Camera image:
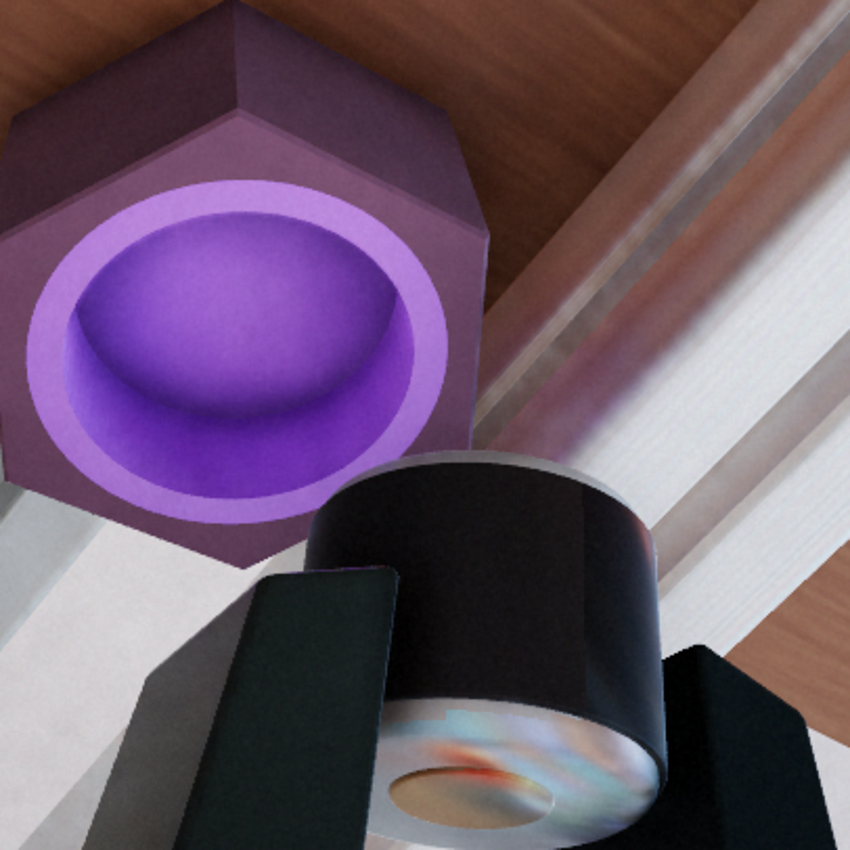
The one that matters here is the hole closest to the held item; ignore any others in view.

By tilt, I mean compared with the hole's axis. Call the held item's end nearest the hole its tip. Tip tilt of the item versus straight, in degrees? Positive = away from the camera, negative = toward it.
-19°
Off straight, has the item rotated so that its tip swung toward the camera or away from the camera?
Toward the camera
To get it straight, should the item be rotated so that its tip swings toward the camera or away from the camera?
Away from the camera
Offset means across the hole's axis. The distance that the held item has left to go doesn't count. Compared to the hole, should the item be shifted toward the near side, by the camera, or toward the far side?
Toward the near side, 3.6 mm.
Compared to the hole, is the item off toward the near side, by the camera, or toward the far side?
Toward the far side, 3.6 mm.
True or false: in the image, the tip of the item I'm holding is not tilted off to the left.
True
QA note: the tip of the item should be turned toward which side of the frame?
Left
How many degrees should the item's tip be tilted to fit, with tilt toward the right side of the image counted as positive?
-12°
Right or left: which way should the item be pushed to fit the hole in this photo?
It should be pushed to the left.
